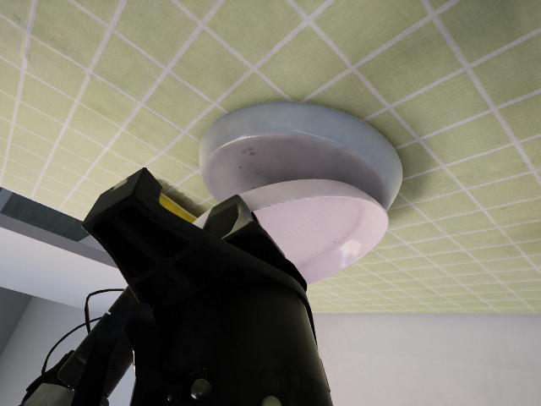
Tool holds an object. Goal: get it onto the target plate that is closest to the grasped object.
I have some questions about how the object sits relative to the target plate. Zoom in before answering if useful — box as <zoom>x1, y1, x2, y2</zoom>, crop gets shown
<zoom>110, 30, 440, 360</zoom>
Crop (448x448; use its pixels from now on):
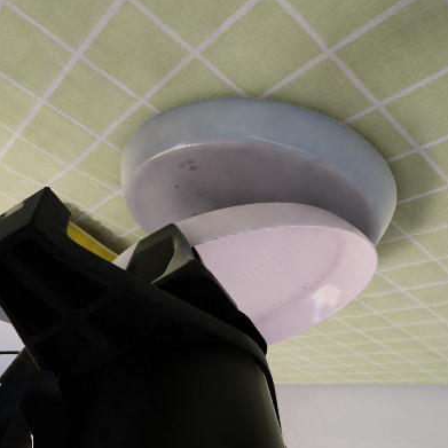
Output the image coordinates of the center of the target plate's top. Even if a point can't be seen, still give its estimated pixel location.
(247, 227)
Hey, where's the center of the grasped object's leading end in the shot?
(225, 280)
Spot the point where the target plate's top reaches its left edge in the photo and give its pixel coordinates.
(126, 204)
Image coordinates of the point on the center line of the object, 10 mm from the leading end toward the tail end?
(229, 294)
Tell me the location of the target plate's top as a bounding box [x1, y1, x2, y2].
[126, 143, 380, 280]
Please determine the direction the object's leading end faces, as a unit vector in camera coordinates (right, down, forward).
[-0.24, -0.82, 0.52]
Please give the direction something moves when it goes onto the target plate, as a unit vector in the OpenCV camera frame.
[0.19, -0.86, 0.48]
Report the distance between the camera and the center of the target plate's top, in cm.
29.4 cm
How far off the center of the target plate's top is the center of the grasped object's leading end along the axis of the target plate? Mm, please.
36.4 mm
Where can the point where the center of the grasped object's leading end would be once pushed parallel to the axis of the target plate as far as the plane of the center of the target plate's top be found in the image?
(234, 233)
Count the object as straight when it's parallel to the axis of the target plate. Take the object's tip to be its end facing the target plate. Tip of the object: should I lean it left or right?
Right.
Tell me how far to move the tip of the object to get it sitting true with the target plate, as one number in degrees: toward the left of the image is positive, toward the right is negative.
-24°
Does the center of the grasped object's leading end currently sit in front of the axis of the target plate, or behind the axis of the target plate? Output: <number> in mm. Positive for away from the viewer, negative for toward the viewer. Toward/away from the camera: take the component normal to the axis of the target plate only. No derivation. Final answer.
11.0
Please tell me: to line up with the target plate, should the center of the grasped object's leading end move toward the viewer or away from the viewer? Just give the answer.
toward
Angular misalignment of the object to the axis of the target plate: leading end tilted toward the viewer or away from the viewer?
away
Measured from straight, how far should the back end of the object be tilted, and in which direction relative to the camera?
5°, away from the camera
